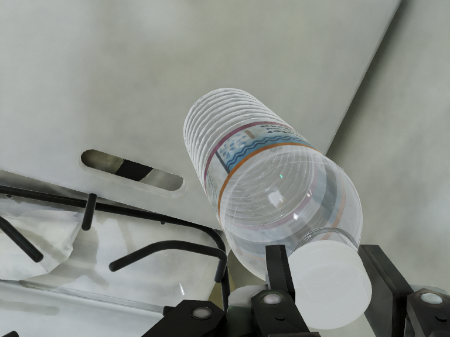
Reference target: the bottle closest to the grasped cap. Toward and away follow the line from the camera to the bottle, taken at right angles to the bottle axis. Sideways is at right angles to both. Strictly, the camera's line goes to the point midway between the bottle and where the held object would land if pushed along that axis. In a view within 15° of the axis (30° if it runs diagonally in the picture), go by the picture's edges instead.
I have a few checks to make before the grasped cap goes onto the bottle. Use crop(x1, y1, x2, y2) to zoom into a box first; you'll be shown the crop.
crop(190, 157, 370, 337)
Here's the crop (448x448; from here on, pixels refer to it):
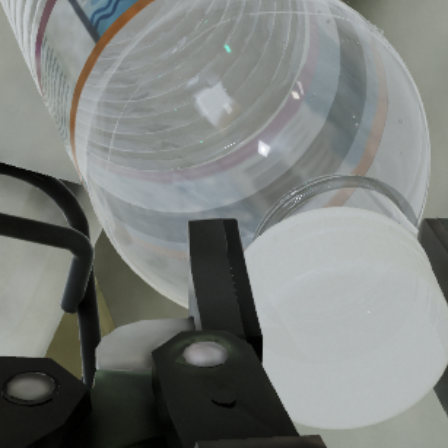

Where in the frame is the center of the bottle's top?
[338, 258]

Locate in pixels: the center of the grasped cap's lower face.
[329, 293]

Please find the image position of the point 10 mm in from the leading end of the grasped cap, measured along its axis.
[345, 340]

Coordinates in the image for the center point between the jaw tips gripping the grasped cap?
[322, 282]

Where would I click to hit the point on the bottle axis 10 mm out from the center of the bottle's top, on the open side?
[366, 295]

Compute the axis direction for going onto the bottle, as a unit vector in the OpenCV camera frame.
[-0.22, -0.36, 0.91]

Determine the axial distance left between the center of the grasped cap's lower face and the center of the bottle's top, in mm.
15 mm

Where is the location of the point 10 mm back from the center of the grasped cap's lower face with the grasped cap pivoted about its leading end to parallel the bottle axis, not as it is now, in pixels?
[360, 336]

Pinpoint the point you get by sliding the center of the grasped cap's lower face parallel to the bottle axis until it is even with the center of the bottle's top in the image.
[287, 235]

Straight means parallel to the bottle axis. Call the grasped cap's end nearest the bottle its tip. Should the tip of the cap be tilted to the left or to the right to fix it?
The tip should be tilted to the left.

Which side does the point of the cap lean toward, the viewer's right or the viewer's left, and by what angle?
The viewer's right, 11°

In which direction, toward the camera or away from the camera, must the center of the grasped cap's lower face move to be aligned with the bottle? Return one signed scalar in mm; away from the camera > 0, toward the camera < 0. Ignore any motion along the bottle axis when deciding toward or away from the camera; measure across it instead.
+9

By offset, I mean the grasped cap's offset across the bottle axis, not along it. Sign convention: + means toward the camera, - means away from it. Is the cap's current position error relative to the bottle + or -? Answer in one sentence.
The error is +.

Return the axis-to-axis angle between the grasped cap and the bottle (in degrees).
12°
